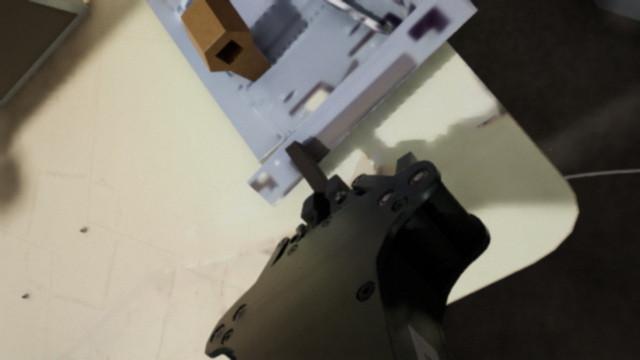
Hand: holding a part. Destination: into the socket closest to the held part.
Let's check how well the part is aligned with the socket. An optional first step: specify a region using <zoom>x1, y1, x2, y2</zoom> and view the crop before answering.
<zoom>200, 0, 430, 230</zoom>
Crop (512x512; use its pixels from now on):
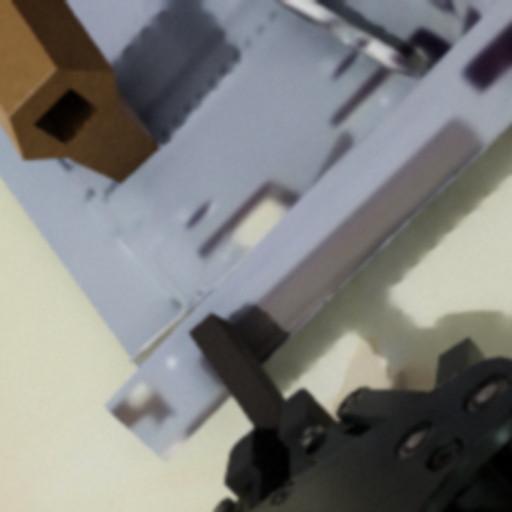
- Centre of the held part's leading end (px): (208, 325)
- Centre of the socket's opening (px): (68, 117)
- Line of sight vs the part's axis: 63 deg
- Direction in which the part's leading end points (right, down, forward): [-0.54, -0.78, 0.32]
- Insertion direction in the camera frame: [-0.55, -0.82, 0.19]
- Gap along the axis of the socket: 65.7 mm
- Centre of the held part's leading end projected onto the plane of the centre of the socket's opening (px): (74, 125)

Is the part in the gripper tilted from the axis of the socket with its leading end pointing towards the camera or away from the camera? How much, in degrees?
Away, 8 deg

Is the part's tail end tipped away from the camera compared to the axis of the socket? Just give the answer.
No

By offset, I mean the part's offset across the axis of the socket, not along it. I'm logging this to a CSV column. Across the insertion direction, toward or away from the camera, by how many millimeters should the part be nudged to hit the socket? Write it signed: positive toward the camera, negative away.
3.6

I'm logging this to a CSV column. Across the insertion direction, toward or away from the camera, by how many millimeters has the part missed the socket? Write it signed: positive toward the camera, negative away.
-3.6

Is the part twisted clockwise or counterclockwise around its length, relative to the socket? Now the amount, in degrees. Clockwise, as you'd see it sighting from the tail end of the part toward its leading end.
0 deg

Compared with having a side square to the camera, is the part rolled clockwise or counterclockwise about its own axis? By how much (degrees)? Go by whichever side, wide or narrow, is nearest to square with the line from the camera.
Counterclockwise, 16 deg

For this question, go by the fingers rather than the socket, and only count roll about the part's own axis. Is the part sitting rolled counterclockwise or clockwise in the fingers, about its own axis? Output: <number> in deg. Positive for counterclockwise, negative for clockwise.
-1
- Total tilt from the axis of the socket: 8 deg
